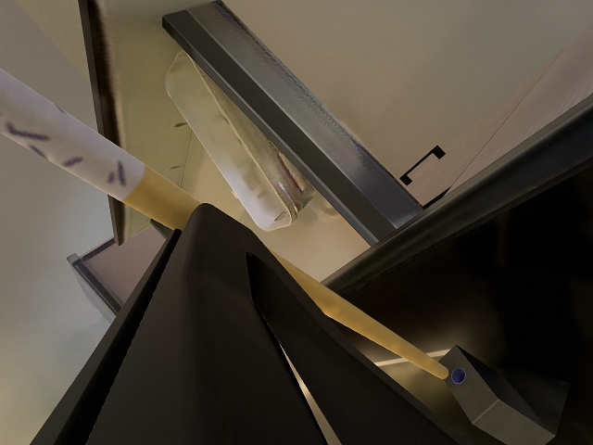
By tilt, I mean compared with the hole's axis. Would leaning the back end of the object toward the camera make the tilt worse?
Yes
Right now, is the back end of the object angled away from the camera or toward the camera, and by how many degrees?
Toward the camera, 20 degrees
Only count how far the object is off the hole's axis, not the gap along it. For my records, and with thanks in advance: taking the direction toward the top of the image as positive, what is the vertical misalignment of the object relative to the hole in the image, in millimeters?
-2.6 mm
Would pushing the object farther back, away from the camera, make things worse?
Yes
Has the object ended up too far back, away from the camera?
Yes
